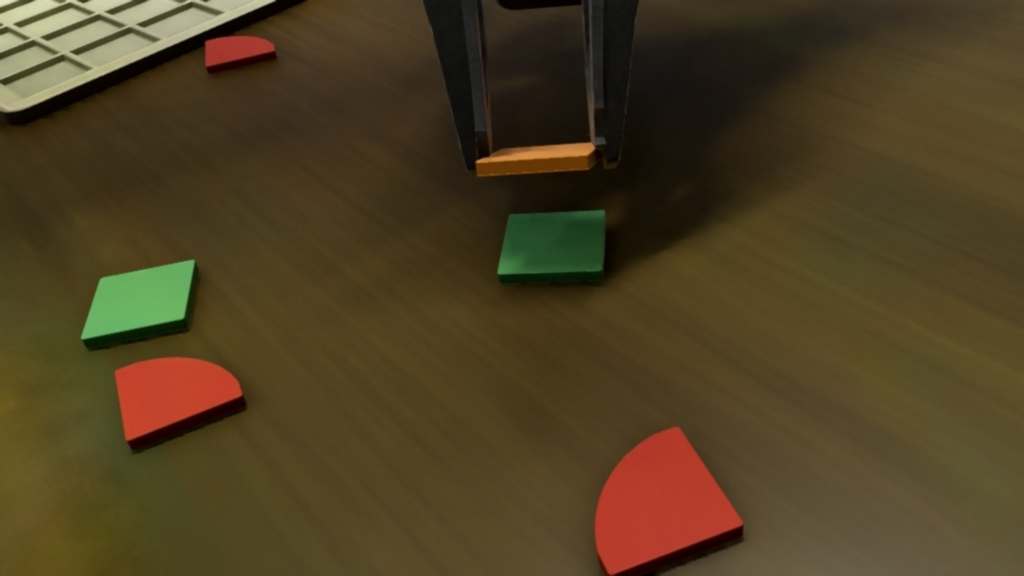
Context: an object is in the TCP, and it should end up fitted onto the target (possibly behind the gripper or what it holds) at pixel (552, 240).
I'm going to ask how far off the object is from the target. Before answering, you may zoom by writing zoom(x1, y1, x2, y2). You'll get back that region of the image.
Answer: zoom(450, 90, 690, 330)
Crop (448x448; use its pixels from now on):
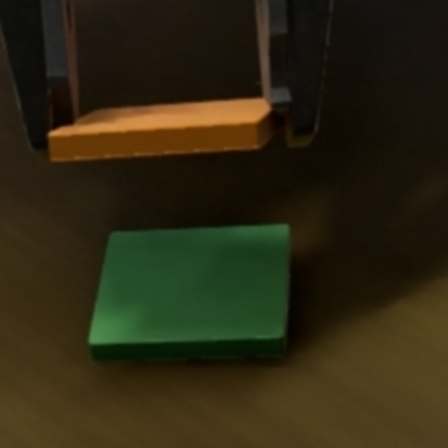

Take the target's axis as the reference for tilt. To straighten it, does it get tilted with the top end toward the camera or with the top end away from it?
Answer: Top toward

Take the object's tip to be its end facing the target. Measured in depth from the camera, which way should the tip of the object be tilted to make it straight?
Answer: Away from the camera

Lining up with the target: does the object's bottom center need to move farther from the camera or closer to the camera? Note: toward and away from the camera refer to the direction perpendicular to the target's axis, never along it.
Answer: farther
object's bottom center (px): (173, 141)
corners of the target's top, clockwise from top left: (109, 231), (290, 223), (284, 336), (86, 343)
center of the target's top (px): (192, 281)
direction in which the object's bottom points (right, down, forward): [0.09, 0.97, 0.24]

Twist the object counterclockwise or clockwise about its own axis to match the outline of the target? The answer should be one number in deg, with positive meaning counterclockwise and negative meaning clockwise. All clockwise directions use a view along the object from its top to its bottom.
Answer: 4

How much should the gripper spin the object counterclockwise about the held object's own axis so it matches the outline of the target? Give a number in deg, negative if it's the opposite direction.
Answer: 4
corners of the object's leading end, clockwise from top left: (49, 162), (98, 135), (288, 122), (260, 149)

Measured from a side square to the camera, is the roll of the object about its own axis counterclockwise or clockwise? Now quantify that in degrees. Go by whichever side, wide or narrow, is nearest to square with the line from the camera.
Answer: 12° clockwise

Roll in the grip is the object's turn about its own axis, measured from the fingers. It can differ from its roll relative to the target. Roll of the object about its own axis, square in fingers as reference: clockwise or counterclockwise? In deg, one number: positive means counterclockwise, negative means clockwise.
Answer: -12
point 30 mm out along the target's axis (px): (166, 78)
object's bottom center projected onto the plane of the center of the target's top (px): (193, 294)
